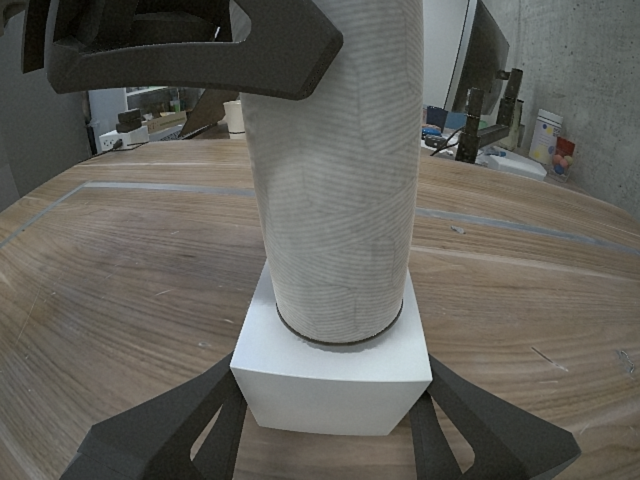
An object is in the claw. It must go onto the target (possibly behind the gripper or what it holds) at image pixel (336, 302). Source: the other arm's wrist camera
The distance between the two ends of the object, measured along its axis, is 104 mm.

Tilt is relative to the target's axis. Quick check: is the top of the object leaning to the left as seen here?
Yes.
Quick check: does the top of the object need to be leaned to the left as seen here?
No.
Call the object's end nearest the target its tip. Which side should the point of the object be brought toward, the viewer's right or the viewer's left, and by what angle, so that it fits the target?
The viewer's left, 6°
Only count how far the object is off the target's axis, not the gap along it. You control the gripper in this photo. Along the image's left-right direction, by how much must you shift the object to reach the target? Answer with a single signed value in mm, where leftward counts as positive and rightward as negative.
+1.0 mm
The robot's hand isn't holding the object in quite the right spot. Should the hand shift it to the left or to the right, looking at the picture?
It should shift it to the left.
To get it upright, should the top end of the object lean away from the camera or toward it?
toward
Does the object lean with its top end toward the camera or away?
away
